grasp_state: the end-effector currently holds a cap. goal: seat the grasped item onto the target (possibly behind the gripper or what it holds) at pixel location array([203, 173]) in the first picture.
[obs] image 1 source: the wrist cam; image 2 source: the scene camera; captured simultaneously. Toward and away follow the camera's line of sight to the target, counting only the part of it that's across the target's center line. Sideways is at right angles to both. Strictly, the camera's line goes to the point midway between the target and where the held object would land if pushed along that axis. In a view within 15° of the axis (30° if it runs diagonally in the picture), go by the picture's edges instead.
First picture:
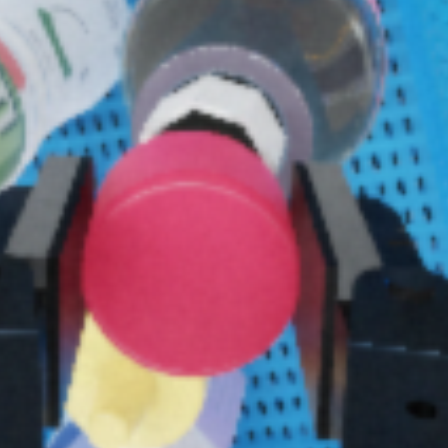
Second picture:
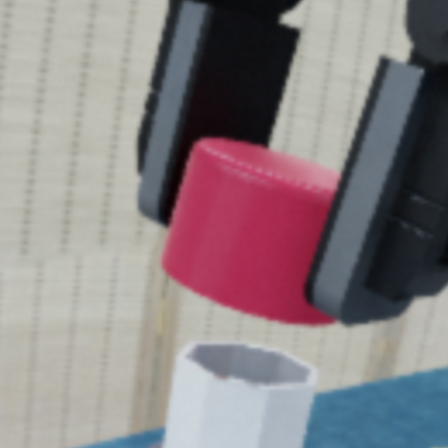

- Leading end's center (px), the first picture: [190, 224]
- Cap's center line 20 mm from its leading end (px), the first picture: [190, 280]
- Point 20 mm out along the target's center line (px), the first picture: [183, 217]
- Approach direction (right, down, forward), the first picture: [0.20, -0.17, 0.96]
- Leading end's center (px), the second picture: [251, 284]
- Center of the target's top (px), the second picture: [249, 362]
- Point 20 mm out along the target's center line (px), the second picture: [270, 247]
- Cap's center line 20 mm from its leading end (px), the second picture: [290, 167]
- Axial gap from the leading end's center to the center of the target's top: 14 mm
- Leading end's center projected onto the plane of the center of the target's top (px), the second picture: [237, 365]
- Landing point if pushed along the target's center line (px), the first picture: [203, 193]
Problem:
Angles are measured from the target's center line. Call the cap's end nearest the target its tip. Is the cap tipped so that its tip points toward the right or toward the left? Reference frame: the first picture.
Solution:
Its tip points toward the left.
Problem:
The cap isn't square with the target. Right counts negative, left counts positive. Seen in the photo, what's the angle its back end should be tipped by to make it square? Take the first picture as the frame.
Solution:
8°
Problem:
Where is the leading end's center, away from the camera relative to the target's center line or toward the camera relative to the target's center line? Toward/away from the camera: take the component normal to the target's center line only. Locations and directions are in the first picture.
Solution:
Away
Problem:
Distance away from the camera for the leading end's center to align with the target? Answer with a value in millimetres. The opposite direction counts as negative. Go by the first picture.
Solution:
-3
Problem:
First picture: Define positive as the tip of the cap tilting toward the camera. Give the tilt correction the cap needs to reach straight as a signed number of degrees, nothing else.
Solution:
4
